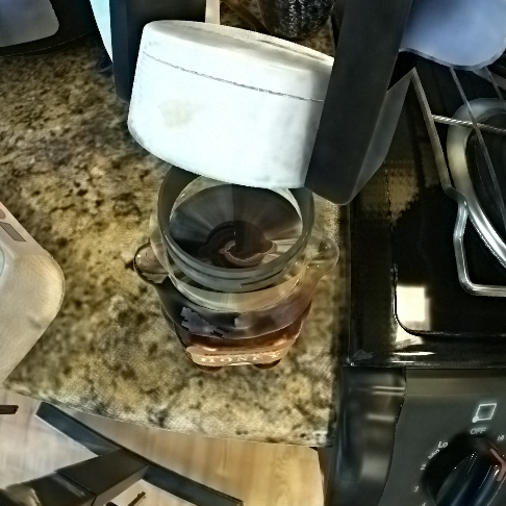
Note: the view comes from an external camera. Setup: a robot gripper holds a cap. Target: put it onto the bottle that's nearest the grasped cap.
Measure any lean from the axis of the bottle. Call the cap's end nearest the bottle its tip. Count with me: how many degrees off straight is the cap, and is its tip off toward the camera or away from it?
28 degrees, toward the camera.

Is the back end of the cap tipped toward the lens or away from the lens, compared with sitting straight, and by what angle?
Away from the lens, 28°

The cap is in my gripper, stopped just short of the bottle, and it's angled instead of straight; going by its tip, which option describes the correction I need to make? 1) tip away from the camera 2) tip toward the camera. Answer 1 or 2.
1

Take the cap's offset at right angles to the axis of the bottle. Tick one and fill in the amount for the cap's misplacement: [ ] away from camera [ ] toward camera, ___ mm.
Away from camera, 8.0 mm

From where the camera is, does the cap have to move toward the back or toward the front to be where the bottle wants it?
front

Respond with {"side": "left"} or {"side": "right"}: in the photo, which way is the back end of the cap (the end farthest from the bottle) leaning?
{"side": "right"}
